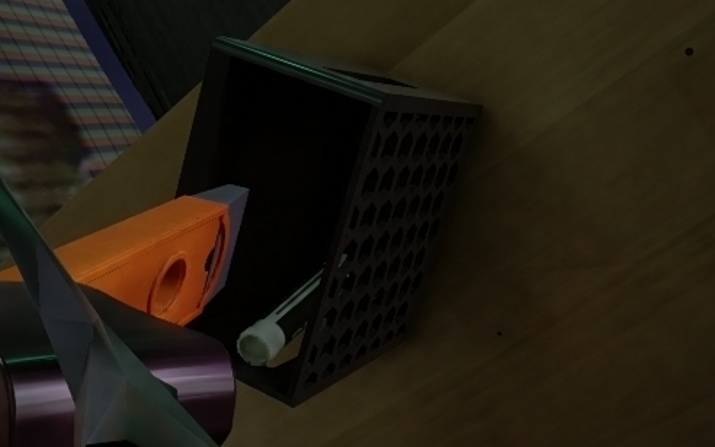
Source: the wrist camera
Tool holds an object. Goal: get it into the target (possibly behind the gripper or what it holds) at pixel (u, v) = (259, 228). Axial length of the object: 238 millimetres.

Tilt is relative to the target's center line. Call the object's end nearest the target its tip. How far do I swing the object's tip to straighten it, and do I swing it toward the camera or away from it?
8°, toward the camera
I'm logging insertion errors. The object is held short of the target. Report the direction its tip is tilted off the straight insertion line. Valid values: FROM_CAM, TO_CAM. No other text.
FROM_CAM
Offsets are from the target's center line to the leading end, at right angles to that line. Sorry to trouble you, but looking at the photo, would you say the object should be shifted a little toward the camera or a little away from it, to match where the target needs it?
toward
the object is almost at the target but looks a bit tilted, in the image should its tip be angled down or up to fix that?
its tip should be angled down.
